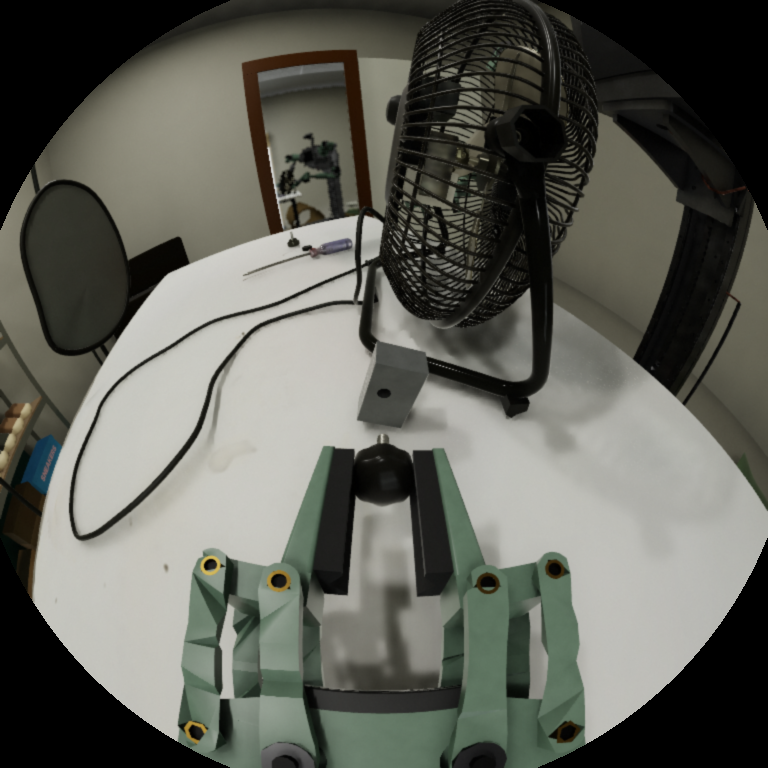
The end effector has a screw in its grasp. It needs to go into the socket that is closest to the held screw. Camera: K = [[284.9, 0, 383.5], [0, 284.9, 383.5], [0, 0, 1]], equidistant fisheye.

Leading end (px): (383, 438)
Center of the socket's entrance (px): (384, 393)
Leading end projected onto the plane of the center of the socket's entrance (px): (383, 392)
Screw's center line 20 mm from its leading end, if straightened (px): (382, 475)
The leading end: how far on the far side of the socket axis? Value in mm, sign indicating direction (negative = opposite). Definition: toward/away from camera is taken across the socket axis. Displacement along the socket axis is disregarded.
-0.5
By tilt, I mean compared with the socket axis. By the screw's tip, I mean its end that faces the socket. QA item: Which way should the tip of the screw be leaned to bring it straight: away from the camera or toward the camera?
The tip should be leaned 22° toward the camera.
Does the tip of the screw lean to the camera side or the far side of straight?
It leans to the far side, by 22°.
